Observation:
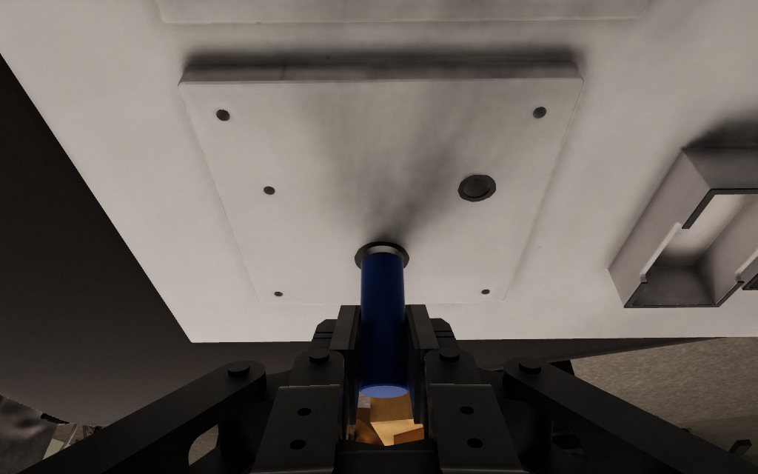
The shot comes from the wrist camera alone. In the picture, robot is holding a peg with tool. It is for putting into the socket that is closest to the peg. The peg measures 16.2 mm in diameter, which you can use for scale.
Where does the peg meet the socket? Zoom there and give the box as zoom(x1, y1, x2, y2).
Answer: zoom(300, 240, 510, 450)
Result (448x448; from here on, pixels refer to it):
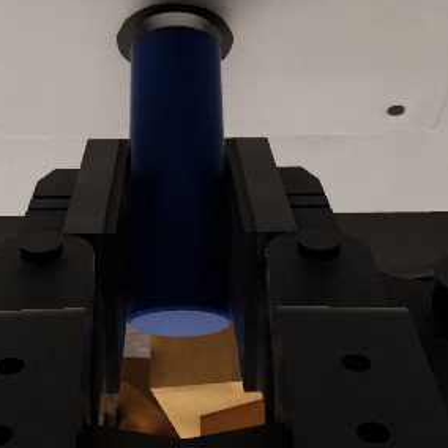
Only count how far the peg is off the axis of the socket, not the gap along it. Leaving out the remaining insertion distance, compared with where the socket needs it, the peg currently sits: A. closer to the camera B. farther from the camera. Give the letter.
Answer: A
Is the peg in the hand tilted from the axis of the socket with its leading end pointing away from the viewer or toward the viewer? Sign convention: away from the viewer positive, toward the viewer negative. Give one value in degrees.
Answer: -8
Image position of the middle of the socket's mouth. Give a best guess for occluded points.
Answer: (175, 41)
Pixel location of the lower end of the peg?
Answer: (175, 47)
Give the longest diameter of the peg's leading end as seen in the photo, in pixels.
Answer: 89
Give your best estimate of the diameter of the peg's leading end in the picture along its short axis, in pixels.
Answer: 45
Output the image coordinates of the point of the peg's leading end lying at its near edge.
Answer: (175, 23)
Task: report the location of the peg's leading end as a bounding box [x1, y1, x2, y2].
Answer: [130, 23, 220, 69]
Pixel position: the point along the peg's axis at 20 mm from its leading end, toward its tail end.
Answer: (176, 149)
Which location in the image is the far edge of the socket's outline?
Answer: (175, 69)
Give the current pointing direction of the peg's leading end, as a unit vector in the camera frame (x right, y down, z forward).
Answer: [-0.01, -0.83, 0.55]
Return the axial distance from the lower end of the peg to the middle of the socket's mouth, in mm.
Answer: 3.7
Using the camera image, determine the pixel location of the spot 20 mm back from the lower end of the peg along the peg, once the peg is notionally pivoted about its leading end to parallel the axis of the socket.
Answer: (176, 141)
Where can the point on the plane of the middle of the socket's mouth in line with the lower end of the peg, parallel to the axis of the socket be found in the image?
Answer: (175, 31)
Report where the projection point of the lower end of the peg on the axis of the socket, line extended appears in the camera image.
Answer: (175, 57)
